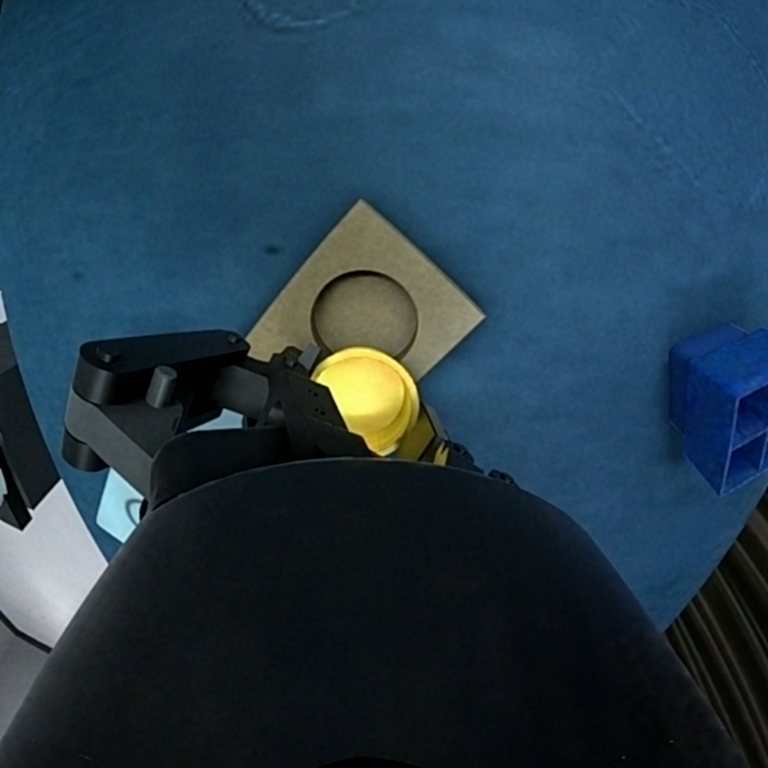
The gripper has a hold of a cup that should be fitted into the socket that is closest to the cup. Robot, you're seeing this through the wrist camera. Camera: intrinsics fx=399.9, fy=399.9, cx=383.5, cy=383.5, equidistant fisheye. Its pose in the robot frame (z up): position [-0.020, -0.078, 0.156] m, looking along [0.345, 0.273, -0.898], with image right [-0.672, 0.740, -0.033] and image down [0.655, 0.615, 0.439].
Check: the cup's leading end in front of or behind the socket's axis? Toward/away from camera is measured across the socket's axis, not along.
Behind

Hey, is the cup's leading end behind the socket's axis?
Yes

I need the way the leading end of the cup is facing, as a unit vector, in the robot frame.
[0.16, 0.04, -0.99]

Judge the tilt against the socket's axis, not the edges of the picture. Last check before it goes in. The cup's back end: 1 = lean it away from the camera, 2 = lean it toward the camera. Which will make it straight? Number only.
1

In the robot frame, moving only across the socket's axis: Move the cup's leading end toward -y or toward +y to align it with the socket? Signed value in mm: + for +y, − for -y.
-18.5

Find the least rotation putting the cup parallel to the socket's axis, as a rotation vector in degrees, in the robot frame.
[-2, 9, 0]

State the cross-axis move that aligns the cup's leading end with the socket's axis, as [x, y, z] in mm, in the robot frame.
[-22.6, -18.5, 0.0]

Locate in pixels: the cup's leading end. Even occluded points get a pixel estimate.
[360, 392]

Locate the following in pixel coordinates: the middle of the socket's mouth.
[363, 323]

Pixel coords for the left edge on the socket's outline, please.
[310, 312]

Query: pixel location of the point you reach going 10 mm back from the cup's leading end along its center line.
[359, 400]

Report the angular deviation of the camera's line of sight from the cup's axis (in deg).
19

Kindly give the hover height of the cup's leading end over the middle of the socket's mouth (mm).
7.8

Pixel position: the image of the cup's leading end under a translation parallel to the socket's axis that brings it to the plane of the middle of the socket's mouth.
[361, 385]

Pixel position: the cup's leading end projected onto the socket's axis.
[362, 329]
